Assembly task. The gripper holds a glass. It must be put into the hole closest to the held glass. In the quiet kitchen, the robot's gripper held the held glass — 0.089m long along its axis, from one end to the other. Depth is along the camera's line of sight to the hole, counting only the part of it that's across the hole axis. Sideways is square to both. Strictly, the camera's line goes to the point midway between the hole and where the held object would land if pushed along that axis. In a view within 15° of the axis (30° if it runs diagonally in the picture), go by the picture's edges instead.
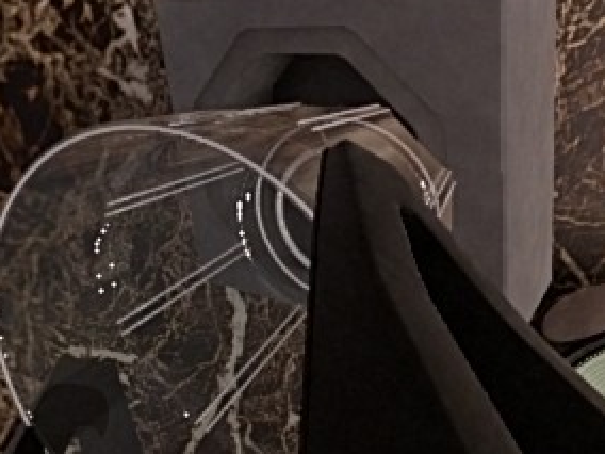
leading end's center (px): [342, 212]
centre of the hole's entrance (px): [308, 170]
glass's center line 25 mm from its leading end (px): [308, 241]
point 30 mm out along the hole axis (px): [251, 209]
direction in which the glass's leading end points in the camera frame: [0.45, -0.21, 0.87]
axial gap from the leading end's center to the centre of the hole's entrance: 8.4 mm
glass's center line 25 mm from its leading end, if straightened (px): [296, 251]
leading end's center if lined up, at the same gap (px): [293, 180]
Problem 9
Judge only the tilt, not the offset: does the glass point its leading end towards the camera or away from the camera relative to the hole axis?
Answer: away
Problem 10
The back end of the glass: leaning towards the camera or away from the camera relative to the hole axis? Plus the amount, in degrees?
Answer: 12 degrees towards
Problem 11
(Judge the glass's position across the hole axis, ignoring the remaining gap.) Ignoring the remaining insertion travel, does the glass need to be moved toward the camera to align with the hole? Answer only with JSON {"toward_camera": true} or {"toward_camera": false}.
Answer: {"toward_camera": false}
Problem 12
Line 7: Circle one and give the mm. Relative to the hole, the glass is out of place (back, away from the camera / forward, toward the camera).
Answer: Forward, toward the camera, 7.4 mm
